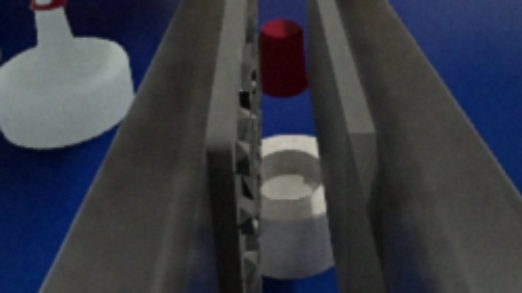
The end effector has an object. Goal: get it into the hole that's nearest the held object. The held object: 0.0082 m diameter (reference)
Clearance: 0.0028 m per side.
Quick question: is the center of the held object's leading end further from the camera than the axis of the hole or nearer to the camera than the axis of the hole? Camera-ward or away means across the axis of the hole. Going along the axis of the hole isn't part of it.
Nearer

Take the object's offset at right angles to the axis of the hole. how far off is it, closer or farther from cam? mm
closer, 6 mm

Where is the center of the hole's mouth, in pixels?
(287, 173)

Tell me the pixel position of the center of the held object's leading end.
(283, 83)

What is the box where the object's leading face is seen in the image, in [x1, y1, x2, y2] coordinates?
[257, 70, 309, 98]

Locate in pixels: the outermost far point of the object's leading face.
(282, 70)

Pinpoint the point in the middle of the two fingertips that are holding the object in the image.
(280, 17)

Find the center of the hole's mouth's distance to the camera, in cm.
11.3 cm

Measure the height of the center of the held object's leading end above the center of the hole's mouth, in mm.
23

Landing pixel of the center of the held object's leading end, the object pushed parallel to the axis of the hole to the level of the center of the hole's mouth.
(290, 198)
